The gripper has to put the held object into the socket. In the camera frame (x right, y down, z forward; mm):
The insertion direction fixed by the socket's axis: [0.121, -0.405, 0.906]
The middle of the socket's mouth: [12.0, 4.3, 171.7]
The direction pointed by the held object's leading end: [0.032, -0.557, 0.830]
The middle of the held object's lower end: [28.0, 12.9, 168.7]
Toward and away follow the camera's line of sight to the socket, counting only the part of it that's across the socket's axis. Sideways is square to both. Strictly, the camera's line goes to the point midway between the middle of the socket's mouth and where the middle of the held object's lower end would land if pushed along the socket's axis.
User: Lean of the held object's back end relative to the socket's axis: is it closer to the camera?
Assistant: no

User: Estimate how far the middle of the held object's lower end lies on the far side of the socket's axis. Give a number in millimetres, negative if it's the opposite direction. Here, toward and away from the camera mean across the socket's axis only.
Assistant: 7.0

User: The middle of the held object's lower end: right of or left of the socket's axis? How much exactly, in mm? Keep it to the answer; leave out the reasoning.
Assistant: right, 16.5 mm

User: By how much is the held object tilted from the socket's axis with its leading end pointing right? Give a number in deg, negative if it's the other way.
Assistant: -5
